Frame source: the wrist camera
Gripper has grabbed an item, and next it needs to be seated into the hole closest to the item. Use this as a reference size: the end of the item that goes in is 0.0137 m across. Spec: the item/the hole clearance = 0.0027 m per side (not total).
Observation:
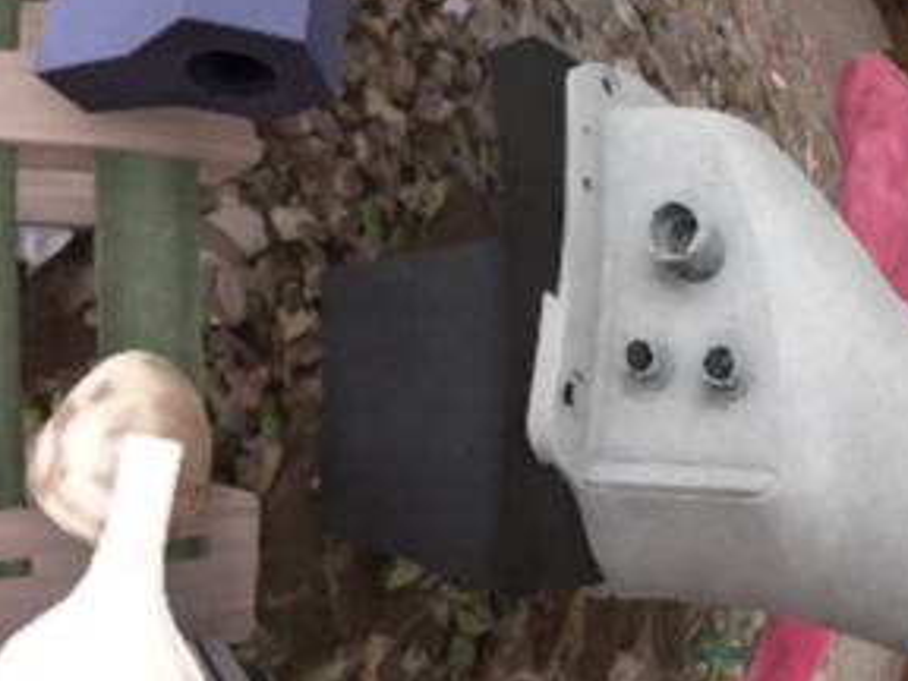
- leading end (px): x=154, y=437
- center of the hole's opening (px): x=231, y=75
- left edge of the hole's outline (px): x=184, y=67
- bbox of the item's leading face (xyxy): [125, 431, 183, 443]
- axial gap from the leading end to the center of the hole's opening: 78.5 mm
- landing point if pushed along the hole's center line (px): x=220, y=73
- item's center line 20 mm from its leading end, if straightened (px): x=135, y=539
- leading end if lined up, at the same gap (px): x=166, y=439
